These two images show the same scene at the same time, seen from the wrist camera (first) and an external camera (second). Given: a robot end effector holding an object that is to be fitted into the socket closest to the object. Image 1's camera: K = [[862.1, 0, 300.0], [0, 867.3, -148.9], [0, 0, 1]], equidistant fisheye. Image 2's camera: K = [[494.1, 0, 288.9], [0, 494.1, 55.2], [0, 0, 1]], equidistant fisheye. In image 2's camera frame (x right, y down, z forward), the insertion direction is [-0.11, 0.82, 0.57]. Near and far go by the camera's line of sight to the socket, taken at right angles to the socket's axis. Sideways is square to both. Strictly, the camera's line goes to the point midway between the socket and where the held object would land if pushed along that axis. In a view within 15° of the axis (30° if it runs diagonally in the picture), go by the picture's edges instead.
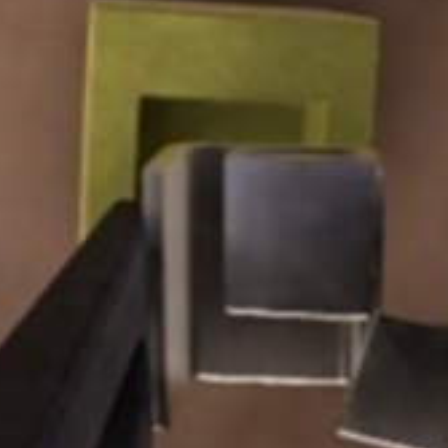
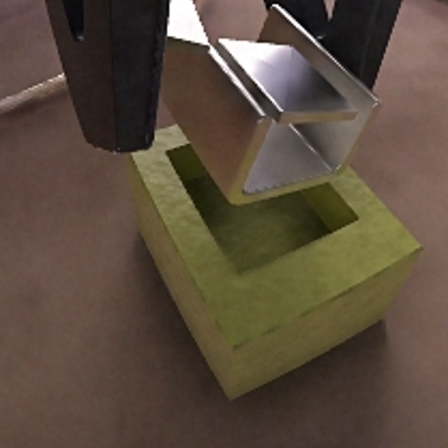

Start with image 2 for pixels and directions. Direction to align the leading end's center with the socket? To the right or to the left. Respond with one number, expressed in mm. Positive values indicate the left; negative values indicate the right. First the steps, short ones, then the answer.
Leading end at (239, 131), socket at (257, 185)
Gap along the axis ≈ 13.7 mm
Pushed straight in, it lands at (236, 180)
Its miss has a component of 22.1 px to the left
Scale that way ≈ 5.0 px/mm
Offset = 22.1 / 5.0 = 4.4 mm
Answer: -4.4
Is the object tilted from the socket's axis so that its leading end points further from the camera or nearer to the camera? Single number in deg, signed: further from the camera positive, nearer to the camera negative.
-7
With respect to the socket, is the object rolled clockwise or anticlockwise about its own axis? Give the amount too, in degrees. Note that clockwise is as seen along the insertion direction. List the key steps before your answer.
Across its leading end, its midline runs from (180, 139) to (289, 124)
Matched to the socket, that would run from (179, 136) to (290, 126)
So it's rolled about 3° anticlockwise
Answer: 3 degrees anticlockwise
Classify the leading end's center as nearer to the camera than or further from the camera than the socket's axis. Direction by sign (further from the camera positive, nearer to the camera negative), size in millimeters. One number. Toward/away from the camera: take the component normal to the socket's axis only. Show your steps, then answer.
Image 2: leading end at (239, 131), socket at (257, 185)
Image 1: leading end at (271, 264), socket at (228, 212)
Let g be the gap along the axis, d the offset away from image 2's camera, and s the offset to the right in image 2
s ≈ -4.4 mm
In image 2 it looks 9.4 mm out along the axis: 0.64 g + 0.77 d + 0.03 s = 9.4
In image 1 it looks 1.1 mm across the axis (right is positive): -0.91 d - 0.42 s = 1.1
Solving: g = 13.9 mm, d = 0.8 mm
Answer: 0.8
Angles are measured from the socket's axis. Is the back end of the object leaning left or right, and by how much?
Right, 14°
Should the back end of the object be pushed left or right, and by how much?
Left, 14°
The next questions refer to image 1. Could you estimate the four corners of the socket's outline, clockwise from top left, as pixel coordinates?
(138, 94), (328, 102), (313, 315), (129, 316)
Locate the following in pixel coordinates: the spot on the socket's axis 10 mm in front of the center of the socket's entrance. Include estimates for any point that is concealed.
(241, 233)
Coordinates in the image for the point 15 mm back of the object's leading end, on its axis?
(263, 303)
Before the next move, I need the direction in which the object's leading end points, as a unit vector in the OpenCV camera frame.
[0.02, 0.17, 0.98]
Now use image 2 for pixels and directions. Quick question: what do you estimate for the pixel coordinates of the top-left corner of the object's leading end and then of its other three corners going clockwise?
(145, 82), (248, 76), (338, 180), (226, 209)
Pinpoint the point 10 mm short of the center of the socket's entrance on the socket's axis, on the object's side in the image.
(261, 151)
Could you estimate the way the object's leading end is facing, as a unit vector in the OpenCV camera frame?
[-0.35, 0.83, 0.43]
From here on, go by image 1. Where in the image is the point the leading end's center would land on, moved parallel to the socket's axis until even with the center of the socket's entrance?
(250, 233)
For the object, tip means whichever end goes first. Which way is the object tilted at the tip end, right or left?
Right
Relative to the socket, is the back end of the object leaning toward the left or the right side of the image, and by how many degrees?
Toward the left side, 12 degrees
